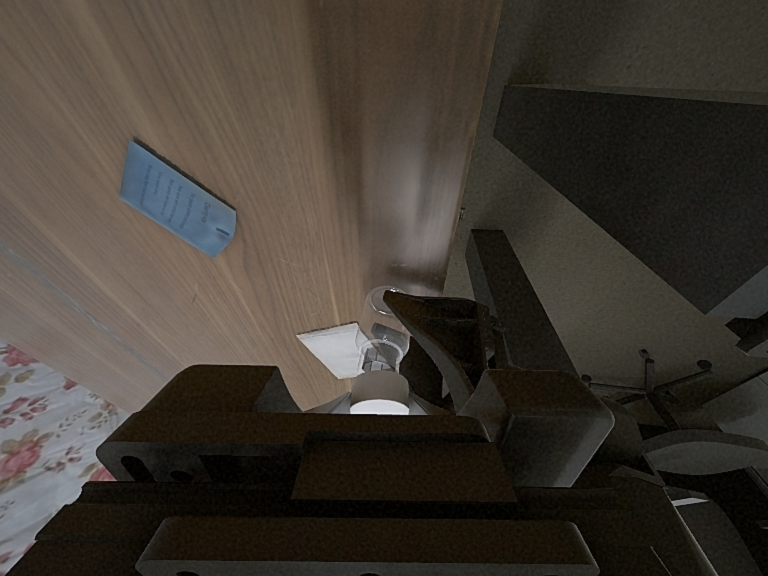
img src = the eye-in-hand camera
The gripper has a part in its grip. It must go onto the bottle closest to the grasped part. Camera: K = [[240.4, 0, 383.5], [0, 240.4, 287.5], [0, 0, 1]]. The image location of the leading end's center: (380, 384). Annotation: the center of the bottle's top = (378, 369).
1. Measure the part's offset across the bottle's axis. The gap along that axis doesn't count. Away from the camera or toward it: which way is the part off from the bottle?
toward
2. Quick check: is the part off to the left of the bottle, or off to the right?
It's off to the right.
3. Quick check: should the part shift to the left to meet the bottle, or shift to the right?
It should shift to the left.
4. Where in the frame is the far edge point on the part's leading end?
(378, 397)
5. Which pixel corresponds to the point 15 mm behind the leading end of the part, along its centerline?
(379, 408)
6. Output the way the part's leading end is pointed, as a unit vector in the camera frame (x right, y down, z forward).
[0.01, -0.66, 0.75]
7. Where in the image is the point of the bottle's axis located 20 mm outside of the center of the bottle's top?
(374, 395)
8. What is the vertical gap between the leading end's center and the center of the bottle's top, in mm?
20.4 mm
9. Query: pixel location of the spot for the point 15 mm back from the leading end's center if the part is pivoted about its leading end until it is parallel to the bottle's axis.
(376, 407)
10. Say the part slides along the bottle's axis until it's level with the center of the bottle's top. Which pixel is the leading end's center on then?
(383, 357)
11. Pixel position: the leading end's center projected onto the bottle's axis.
(373, 395)
